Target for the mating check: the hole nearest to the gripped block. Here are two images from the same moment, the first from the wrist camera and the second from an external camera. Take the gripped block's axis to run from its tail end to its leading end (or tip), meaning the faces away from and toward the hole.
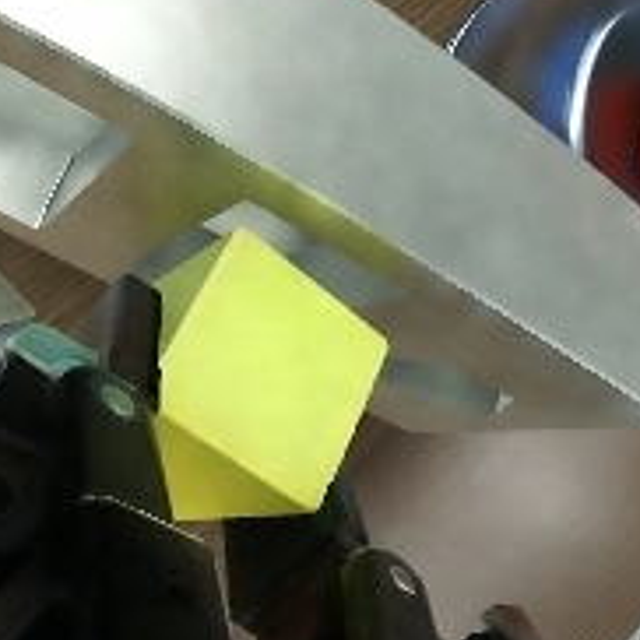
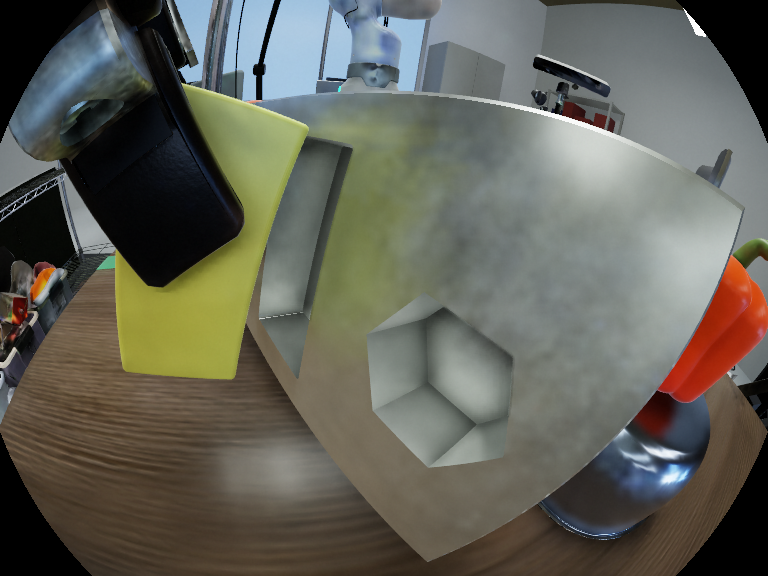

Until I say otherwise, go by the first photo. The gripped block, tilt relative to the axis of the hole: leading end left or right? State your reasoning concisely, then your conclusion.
Leading end at (221, 329)
20 mm back along its center line: (169, 426)
If it were straight, that would be at (180, 437)
The difference has a component of 13.1 px left
At about 6.08 px/mm, that's 13.1 / 6.08 = 2.2 mm
Its tail end leans asin(2.2 / 20) = 6° that way, so its leading end points right
So: right

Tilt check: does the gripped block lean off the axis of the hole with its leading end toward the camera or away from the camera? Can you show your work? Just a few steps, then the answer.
If it were straight, the gripped block would be seen about 75° from end-on
It's seen about 64° from end-on
Its tail end leans 75 - 64 = 11° toward the camera, so its leading end points away from the camera
So: away

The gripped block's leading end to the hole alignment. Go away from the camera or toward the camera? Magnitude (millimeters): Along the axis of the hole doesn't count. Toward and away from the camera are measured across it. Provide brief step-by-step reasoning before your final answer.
The first photo: leading end at (221, 329), hole at (243, 280)
The second photo: leading end at (250, 247), hole at (288, 256)
Let g be the gap along the axis, d the offset away from the first photo's camera, and s the offset to the right in the first photo
s ≈ -0.5 mm
In the first photo it looks 9.1 mm out along the axis: 0.95 g + 0.32 d = 9.1
In the second photo it looks -2.4 mm across the axis (down is positive): 1.0 d + 0.08 s = -2.4
Solving: g = 10.4 mm, d = -2.4 mm
So: 2.4 mm away

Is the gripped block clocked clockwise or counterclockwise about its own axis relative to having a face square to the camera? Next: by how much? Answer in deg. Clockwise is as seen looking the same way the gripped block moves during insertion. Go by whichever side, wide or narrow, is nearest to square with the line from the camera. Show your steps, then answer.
Across its leading end, its midline runs from (153, 278) to (286, 376)
Square to the camera, that would run from (145, 288) to (297, 369)
So it's rolled about 18° clockwise
So: 18 degrees clockwise
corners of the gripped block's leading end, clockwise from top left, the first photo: (92, 319), (241, 220), (393, 341), (208, 401)
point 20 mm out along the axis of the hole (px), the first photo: (203, 383)
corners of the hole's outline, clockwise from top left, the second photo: (291, 133), (354, 144), (298, 380), (258, 317)
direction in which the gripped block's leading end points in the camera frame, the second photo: [0.75, 0.12, 0.64]
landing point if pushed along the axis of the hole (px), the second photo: (288, 246)
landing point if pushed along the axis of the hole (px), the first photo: (242, 275)

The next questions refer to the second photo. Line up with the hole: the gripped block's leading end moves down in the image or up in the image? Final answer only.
down

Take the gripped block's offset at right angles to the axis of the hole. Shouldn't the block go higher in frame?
No

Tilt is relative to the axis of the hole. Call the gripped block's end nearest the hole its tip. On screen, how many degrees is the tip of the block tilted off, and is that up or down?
11°, down

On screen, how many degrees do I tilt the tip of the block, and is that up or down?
11°, up
